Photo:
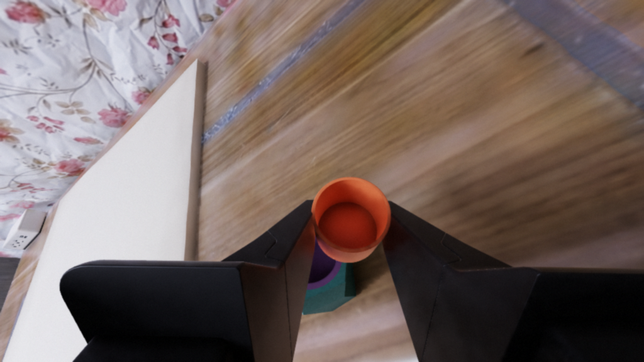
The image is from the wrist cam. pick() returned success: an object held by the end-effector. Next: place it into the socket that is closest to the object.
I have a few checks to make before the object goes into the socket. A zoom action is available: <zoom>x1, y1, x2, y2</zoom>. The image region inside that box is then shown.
<zoom>270, 100, 500, 330</zoom>
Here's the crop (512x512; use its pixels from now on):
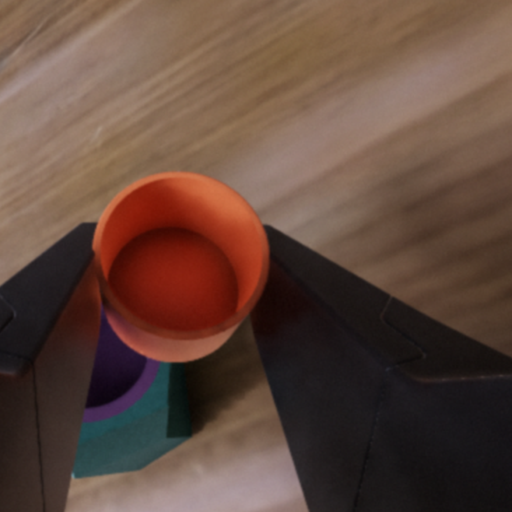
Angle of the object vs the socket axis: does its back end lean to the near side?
Yes
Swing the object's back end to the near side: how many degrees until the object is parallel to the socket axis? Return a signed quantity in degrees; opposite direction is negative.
-17
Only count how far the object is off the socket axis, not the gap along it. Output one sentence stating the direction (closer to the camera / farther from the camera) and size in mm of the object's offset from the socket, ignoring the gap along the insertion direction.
The object is 7 mm closer to the camera.
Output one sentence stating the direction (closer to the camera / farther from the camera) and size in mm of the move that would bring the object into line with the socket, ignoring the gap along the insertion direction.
Move it 7 mm farther from the camera.
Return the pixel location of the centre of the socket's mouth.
(85, 345)
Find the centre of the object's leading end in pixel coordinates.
(171, 290)
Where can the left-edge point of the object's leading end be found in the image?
(101, 294)
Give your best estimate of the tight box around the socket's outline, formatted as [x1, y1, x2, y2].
[22, 290, 148, 408]
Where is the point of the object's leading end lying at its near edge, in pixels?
(178, 363)
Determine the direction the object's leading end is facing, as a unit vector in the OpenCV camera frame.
[0.03, 0.44, 0.90]
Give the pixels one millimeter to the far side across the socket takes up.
3.7
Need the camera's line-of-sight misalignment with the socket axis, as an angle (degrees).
28 degrees
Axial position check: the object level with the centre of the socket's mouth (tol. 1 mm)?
No
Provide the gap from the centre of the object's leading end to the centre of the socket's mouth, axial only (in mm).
34 mm
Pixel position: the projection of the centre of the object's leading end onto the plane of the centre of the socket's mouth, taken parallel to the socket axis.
(166, 366)
